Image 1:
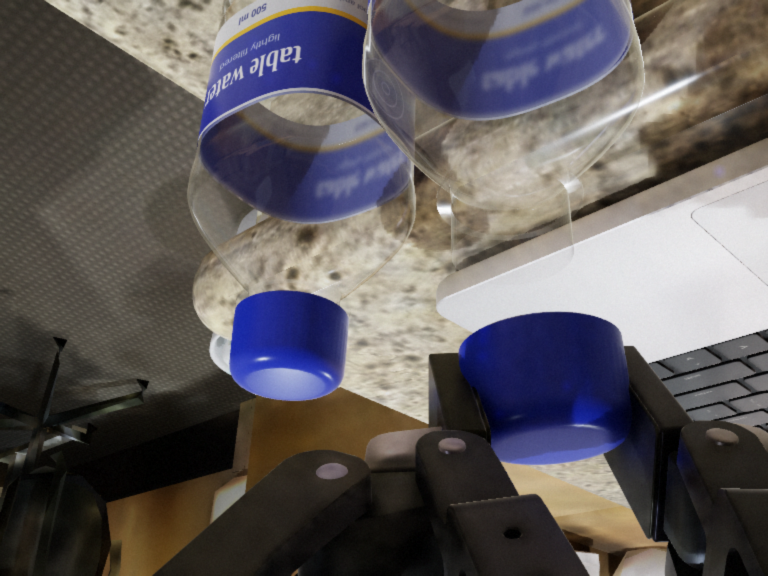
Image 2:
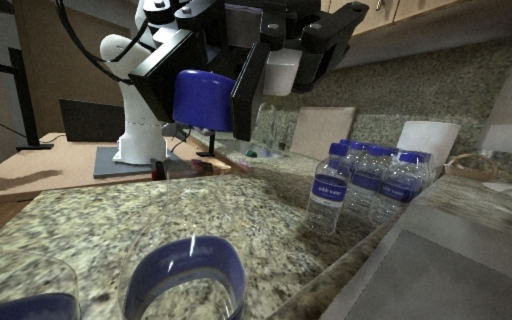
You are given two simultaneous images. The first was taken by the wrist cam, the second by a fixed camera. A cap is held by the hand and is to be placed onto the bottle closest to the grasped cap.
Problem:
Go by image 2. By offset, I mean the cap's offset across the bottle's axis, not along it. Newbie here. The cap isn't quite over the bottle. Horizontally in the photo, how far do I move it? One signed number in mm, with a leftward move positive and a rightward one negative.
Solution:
+4.7 mm
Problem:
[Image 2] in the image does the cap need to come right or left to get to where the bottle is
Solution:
left
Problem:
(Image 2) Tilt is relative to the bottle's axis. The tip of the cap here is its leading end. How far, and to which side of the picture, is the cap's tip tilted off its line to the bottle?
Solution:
3° to the left
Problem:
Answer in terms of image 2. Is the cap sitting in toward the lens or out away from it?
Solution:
out
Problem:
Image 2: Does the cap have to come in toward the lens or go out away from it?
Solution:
in
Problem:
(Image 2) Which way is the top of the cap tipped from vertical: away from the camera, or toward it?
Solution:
toward
